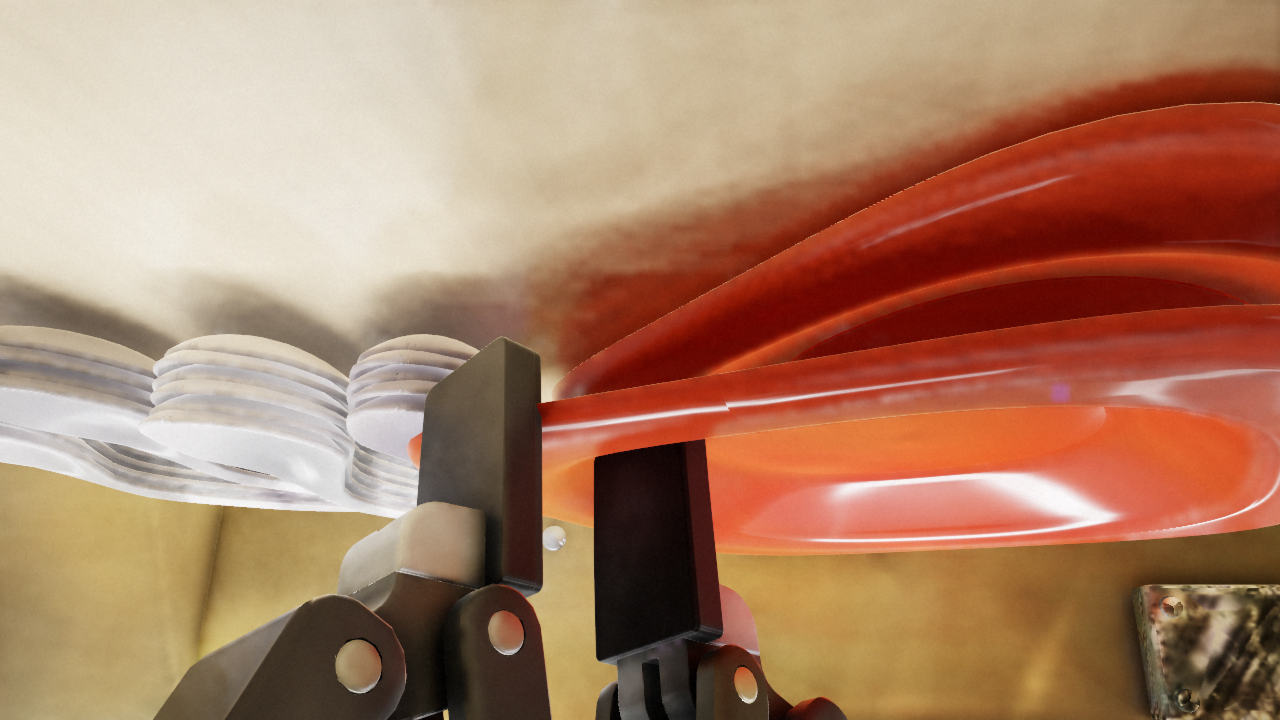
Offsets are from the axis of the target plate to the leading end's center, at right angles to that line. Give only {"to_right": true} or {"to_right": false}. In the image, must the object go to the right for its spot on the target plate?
{"to_right": true}
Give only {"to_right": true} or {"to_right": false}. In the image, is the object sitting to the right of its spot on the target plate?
{"to_right": false}
